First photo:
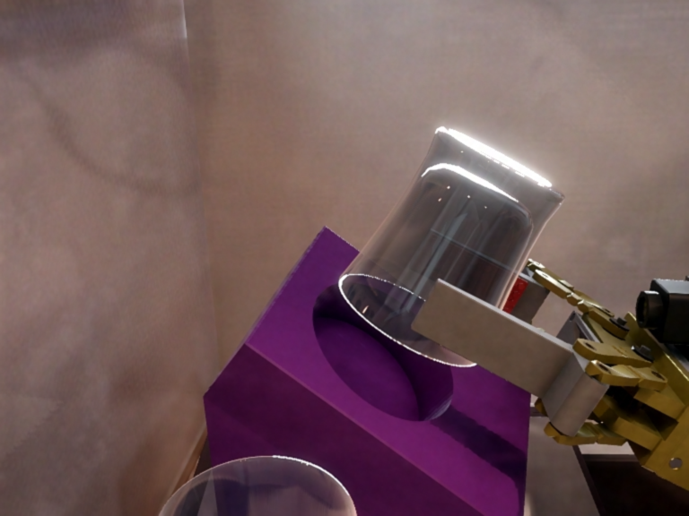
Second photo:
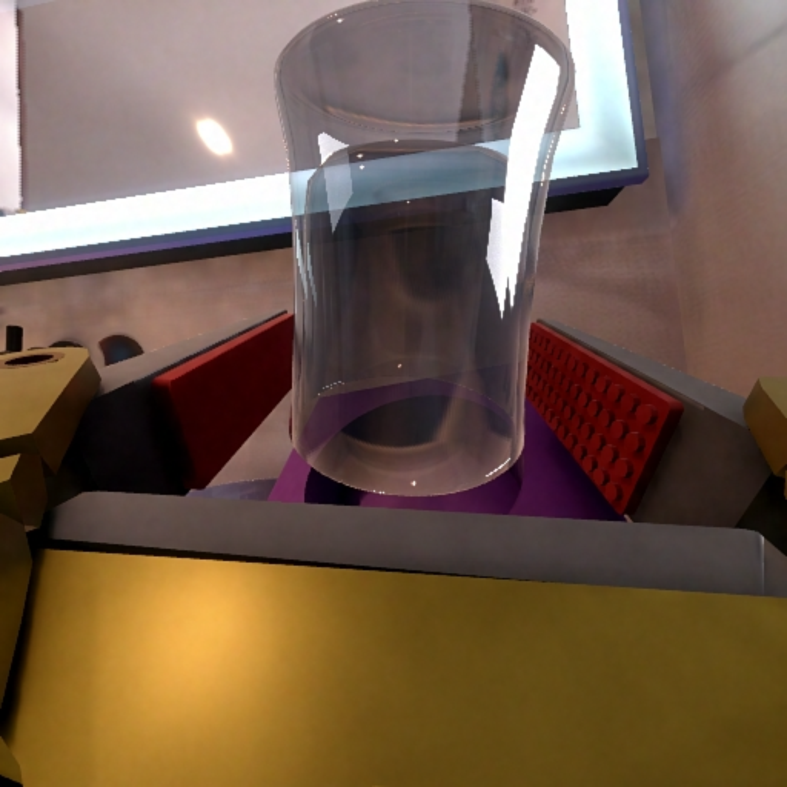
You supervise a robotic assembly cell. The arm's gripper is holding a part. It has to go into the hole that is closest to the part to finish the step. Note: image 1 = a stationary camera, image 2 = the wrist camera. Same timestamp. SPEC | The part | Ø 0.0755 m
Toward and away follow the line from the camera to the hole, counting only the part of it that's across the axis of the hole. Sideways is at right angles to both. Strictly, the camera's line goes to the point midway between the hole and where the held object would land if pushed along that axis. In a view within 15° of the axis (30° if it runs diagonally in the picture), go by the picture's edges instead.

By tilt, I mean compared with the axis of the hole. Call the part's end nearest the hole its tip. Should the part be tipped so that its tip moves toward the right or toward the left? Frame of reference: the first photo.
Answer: Its tip should move toward the left.
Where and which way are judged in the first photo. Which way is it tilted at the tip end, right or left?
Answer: right
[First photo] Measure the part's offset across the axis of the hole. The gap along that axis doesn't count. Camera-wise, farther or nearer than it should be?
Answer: Farther
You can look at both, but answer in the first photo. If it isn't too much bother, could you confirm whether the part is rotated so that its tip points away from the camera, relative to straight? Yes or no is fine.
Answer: No
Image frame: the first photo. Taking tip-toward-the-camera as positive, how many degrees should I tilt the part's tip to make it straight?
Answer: -13 degrees
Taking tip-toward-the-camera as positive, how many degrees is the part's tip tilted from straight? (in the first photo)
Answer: 13 degrees
